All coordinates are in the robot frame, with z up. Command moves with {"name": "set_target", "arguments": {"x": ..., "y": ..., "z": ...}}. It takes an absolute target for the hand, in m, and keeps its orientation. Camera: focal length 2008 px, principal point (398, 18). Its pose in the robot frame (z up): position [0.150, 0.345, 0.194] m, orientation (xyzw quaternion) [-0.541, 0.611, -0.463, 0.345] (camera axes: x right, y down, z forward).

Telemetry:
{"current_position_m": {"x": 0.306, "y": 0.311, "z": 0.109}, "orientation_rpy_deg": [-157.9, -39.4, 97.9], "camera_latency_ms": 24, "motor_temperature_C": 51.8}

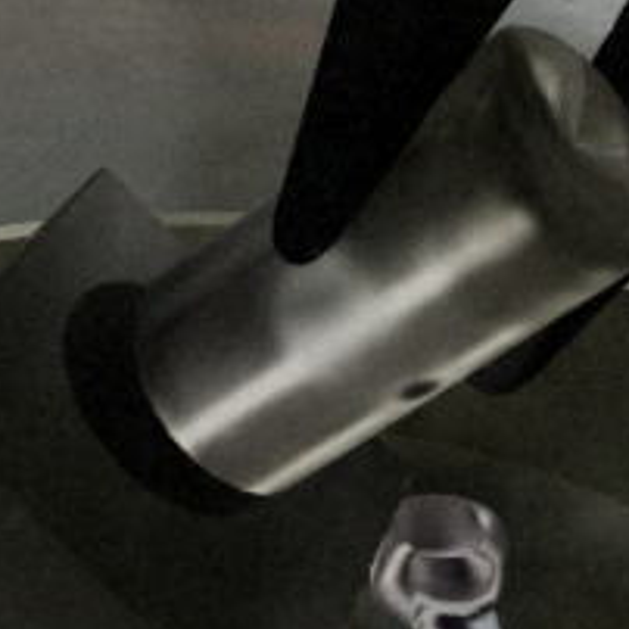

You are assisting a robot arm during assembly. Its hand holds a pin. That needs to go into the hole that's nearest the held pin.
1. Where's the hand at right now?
{"x": 0.306, "y": 0.311, "z": 0.109}

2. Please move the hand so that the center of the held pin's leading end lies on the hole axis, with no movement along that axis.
{"name": "set_target", "arguments": {"x": 0.305, "y": 0.314, "z": 0.110}}
